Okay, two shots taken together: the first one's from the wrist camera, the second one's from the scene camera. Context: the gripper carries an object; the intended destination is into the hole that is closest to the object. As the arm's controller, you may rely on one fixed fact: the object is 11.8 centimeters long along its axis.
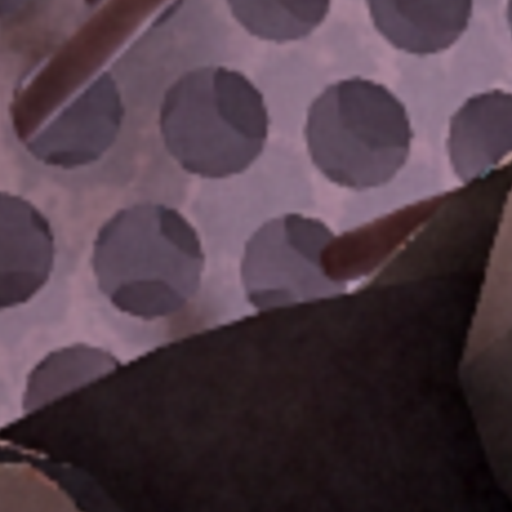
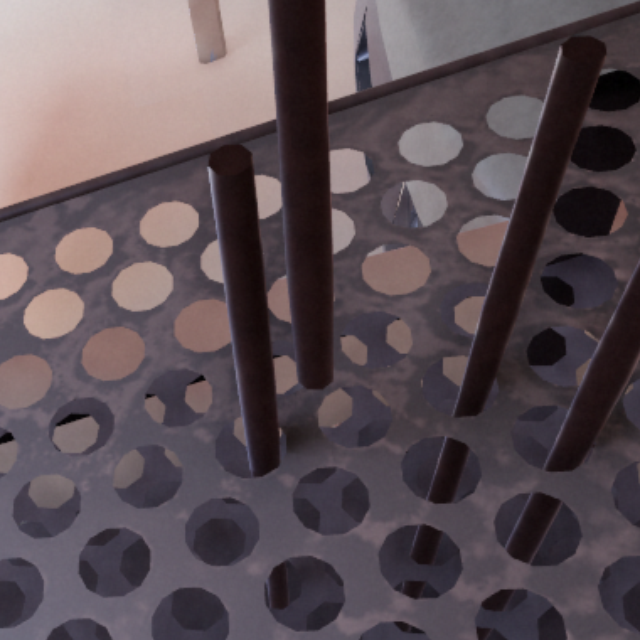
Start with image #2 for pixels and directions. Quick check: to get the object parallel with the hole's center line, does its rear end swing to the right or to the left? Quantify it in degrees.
0°
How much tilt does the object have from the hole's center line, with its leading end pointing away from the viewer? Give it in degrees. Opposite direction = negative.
2
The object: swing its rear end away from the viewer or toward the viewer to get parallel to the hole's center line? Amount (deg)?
Away, 2°
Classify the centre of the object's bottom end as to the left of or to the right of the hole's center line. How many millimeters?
Left, 0.9 mm
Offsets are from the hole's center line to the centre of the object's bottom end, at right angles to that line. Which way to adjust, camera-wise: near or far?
Near.
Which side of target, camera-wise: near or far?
Far.
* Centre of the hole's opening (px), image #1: (295, 271)
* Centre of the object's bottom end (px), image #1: (343, 260)
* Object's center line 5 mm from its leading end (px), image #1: (369, 250)
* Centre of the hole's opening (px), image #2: (330, 500)
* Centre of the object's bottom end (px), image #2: (315, 374)
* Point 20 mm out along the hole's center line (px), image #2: (326, 396)
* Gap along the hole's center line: 19.1 mm
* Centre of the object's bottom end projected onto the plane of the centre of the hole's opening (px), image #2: (320, 476)
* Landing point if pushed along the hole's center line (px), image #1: (260, 293)
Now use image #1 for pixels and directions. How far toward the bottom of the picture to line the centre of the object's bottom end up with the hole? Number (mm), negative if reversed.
-0.5
